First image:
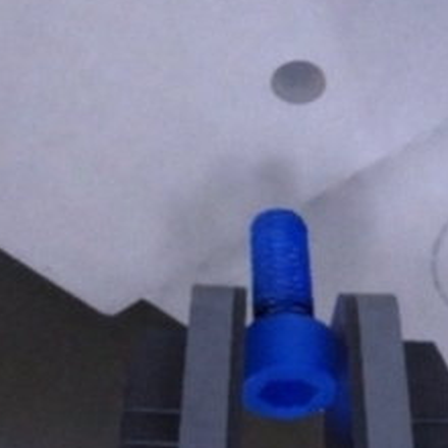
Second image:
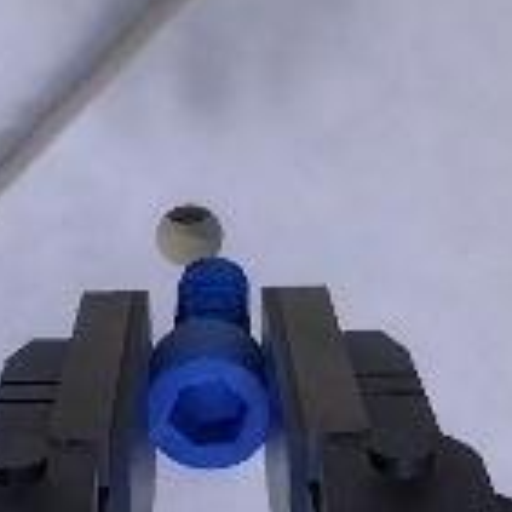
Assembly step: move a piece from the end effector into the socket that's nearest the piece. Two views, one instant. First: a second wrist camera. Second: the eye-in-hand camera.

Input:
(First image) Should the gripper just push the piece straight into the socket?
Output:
No. Swing the piece's tail end 4° to the left, pivoting on its leading end. Shift the piece 3 mm to the right and 6 mm toward the viewer. Then slide it straight in.
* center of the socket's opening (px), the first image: [298, 83]
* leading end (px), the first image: [278, 227]
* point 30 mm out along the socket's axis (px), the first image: [298, 212]
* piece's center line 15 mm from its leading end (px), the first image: [284, 309]
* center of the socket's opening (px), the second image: [189, 236]
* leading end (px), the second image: [213, 287]
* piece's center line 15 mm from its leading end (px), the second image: [210, 349]
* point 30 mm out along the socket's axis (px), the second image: [195, 345]
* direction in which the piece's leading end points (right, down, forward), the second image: [0.07, -0.28, 0.96]
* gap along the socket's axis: 27 mm
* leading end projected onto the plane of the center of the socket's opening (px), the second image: [205, 194]
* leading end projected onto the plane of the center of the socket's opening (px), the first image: [281, 110]
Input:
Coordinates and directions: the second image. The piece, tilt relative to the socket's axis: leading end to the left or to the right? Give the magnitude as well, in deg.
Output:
right, 4°
